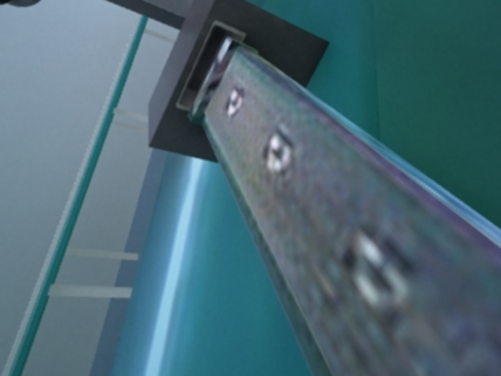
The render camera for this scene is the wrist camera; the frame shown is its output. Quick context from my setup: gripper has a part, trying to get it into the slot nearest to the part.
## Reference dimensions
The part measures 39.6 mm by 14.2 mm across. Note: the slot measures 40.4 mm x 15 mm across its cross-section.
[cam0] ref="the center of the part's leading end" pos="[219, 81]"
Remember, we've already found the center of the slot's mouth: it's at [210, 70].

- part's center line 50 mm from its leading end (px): [273, 154]
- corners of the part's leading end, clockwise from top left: [226, 35], [253, 48], [213, 123], [186, 115]
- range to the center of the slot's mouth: 12.3 cm
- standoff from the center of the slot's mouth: 5.9 mm
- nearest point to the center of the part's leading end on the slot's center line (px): [213, 75]
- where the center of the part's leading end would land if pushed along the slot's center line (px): [216, 76]
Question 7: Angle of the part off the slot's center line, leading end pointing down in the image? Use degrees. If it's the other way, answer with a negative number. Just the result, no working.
-2
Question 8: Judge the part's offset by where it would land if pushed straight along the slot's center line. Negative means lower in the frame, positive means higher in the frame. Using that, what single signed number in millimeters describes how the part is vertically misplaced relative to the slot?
-3.4 mm
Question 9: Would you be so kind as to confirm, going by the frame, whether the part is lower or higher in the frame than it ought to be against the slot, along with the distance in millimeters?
Lower, 3.4 mm
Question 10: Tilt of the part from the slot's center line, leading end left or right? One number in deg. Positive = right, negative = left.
-3
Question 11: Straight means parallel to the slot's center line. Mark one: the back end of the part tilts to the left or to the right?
right
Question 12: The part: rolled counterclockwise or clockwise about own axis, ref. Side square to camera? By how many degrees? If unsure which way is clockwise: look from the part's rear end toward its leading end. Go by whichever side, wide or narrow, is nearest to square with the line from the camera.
counterclockwise, 29°
